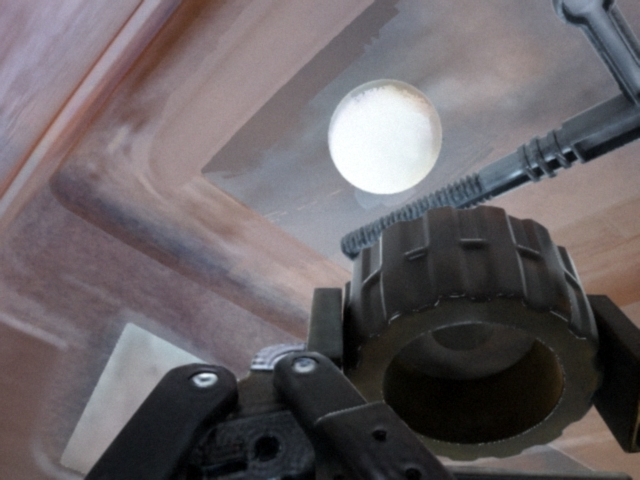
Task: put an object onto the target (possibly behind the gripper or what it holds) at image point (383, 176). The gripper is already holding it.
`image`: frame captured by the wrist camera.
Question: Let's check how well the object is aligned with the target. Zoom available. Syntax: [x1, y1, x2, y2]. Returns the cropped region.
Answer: [250, 20, 630, 400]
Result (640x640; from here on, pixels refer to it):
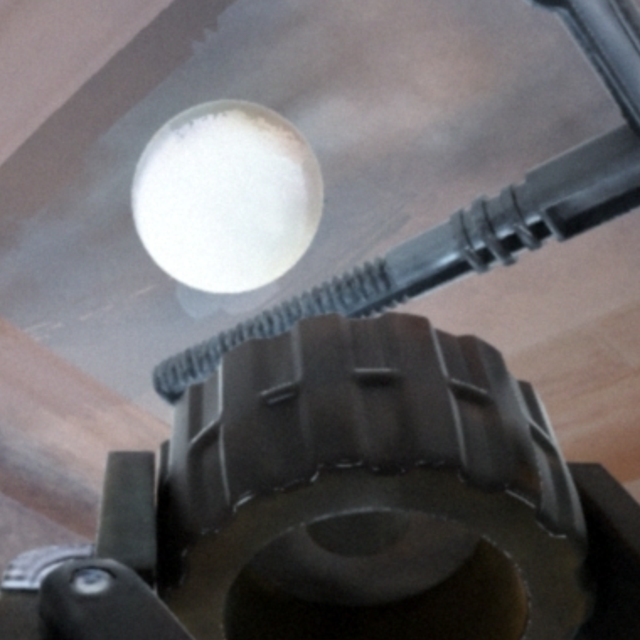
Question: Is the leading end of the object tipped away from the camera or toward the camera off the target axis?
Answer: Away
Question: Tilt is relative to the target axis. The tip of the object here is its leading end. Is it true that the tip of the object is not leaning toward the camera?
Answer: Yes
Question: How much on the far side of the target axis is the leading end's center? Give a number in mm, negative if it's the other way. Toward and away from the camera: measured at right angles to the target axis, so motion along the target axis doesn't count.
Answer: 9
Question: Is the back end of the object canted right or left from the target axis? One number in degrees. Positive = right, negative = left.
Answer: 2
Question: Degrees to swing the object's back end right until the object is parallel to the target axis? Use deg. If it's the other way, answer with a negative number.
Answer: -2
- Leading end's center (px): (349, 468)
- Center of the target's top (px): (225, 262)
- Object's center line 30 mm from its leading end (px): (371, 612)
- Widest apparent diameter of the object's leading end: 391 px
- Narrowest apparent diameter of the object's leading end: 291 px
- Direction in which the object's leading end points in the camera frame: [0.08, -0.58, 0.81]
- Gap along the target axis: 40 mm
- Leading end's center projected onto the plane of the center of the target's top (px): (335, 291)
